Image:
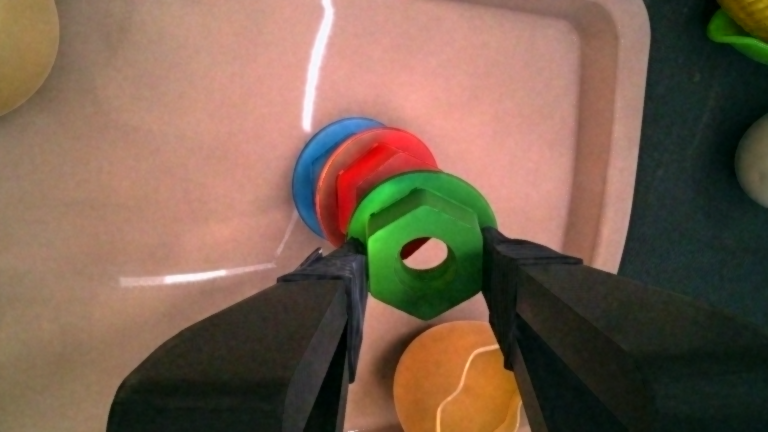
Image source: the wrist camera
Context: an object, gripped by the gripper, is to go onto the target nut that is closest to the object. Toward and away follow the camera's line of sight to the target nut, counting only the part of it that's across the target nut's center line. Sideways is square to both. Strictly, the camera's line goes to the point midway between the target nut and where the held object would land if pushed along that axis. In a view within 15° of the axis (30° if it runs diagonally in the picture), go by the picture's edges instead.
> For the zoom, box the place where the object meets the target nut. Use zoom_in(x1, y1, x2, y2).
zoom_in(260, 120, 520, 380)
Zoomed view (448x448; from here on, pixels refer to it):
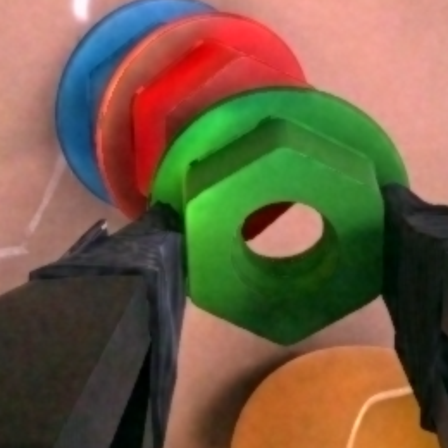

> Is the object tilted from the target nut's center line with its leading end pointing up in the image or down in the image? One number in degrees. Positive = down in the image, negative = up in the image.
-18

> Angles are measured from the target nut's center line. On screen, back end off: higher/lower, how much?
Lower, 18°

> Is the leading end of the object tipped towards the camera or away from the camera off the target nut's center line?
away

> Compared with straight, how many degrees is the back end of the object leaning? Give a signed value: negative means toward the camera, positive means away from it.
-20°

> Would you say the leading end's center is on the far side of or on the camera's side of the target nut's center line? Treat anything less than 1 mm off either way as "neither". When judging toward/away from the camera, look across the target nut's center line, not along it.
far side

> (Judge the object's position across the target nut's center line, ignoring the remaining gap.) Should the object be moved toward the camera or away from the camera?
toward the camera

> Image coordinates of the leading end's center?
(278, 207)

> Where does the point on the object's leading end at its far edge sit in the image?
(377, 279)

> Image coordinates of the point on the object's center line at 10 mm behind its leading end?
(283, 240)

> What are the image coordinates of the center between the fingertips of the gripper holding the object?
(279, 224)

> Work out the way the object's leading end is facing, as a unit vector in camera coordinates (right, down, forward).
[-0.01, -0.37, 0.93]

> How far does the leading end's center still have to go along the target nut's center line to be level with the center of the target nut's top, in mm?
8.4 mm

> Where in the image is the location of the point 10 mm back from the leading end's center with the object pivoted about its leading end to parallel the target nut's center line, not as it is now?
(318, 231)

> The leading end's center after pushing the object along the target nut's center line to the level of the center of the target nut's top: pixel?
(248, 189)
